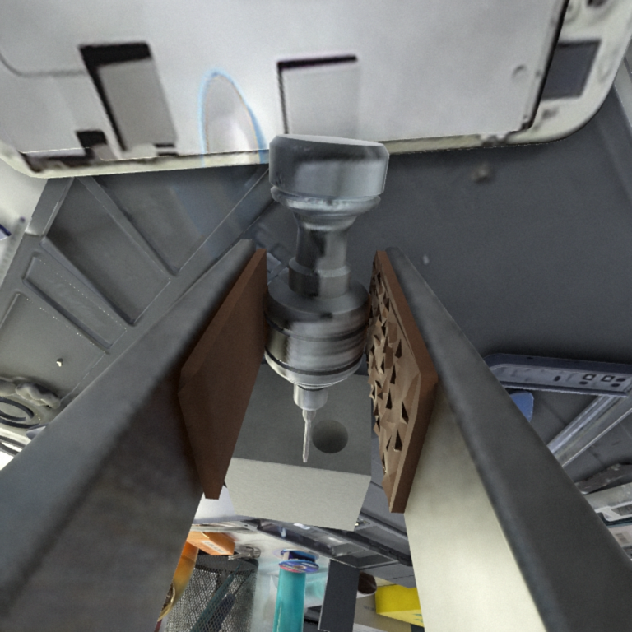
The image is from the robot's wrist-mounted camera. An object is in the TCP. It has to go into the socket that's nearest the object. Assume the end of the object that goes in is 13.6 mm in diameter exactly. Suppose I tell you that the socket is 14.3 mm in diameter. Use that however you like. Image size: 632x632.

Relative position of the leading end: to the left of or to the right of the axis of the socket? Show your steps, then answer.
Leading end at [305, 461], socket at [329, 435]
Gap along the axis ≈ 14.9 mm
Pushed straight in, it lands at [304, 481]
Its miss has a component of 21.1 px to the left
Scale that way ≈ 2.72 px/mm
Offset = 21.1 / 2.72 = 7.8 mm
Answer: left
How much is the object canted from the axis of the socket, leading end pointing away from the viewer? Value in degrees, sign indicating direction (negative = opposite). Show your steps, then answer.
Leading end at [305, 461]
50 mm back along its center line: [315, 329]
If it were straight, that would be at [309, 357]
The difference has a component of 31.6 px away from the viewer
At about 3.09 px/mm, that's 31.6 / 3.09 = 10.2 mm
Its tail end leans asin(10.2 / 50) = 12° that way, so its leading end points toward the viewer
Answer: -12
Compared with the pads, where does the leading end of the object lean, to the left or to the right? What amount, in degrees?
left, 2°
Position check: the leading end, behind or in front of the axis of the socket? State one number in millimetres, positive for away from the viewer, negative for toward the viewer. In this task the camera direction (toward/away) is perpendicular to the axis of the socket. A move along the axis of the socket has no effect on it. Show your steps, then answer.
Leading end at [305, 461], socket at [329, 435]
Gap along the axis ≈ 14.9 mm
Pushed straight in, it lands at [304, 481]
Its miss has a component of 48.2 px toward the viewer
Scale that way ≈ 2.64 px/mm
Offset = 48.2 / 2.64 = 18.3 mm
Answer: -18.3
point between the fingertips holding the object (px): [317, 296]
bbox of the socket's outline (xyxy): [311, 419, 348, 453]
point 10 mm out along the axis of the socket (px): [331, 421]
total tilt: 12°
